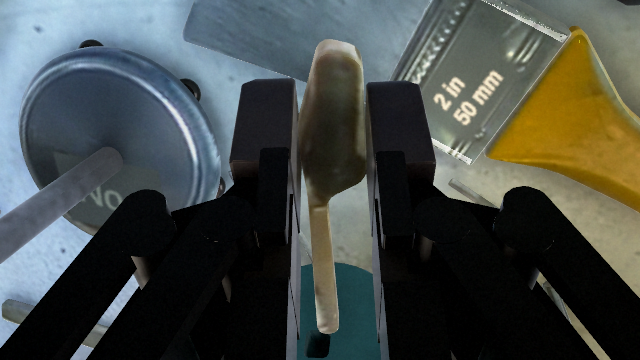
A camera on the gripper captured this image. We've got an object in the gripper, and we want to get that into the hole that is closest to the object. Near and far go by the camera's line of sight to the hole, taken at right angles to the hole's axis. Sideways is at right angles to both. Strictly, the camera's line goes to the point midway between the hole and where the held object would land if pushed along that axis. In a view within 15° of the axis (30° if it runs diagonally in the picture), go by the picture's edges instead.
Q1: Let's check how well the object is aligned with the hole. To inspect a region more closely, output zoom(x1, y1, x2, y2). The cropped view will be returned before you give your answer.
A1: zoom(250, 170, 440, 360)
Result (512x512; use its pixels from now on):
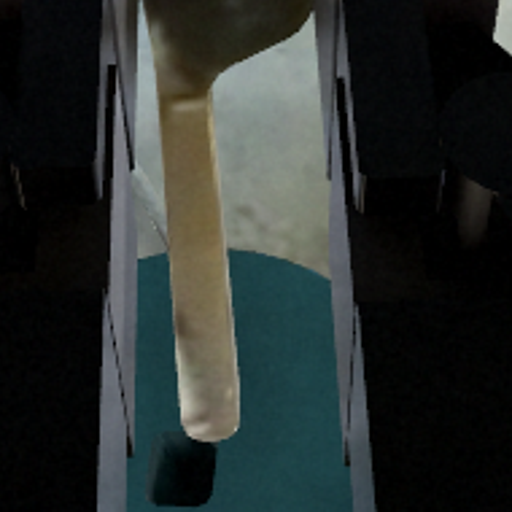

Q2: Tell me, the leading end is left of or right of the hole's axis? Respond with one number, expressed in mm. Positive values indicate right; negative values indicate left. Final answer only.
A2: 4.6

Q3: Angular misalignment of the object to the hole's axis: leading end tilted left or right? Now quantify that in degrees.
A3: left, 15°

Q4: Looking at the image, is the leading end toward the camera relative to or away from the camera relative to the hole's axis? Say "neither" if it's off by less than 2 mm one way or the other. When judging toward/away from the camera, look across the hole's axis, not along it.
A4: toward

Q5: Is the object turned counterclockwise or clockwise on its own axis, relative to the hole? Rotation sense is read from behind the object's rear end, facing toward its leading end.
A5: counterclockwise

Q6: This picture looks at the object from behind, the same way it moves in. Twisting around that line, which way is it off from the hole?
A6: Counterclockwise.

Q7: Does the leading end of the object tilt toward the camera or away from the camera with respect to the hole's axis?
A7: toward

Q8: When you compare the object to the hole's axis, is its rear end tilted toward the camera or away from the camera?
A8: away
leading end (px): (211, 418)
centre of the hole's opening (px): (181, 468)
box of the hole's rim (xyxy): [142, 430, 219, 507]
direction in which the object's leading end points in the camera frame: [0.06, 0.79, 0.62]
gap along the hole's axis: 30.2 mm
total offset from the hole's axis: 13.2 mm
